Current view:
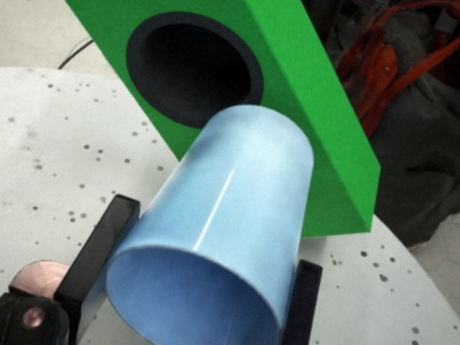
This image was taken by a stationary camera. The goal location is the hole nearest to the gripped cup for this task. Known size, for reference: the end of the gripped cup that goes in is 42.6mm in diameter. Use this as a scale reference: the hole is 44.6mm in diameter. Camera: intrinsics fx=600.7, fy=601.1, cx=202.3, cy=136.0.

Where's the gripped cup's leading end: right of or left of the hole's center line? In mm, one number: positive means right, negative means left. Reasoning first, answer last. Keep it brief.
Leading end at (257, 150), hole at (193, 75)
Gap along the axis ≈ 27.1 mm
Pushed straight in, it lands at (276, 99)
Its miss has a component of 85.7 px right
Scale that way ≈ 2.72 px/mm
Offset = 85.7 / 2.72 = 31.5 mm
=> 31.5
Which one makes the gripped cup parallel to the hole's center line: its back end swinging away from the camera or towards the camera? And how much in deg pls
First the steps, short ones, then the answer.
If it were straight, the gripped cup would be seen about 46° from end-on
It's seen about 42° from end-on
Its back end leans 46 - 42 = 4° towards the camera, so its leading end points away from the camera
=> 4° away
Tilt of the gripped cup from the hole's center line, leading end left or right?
right
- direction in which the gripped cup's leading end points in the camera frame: [0.33, -0.61, 0.73]
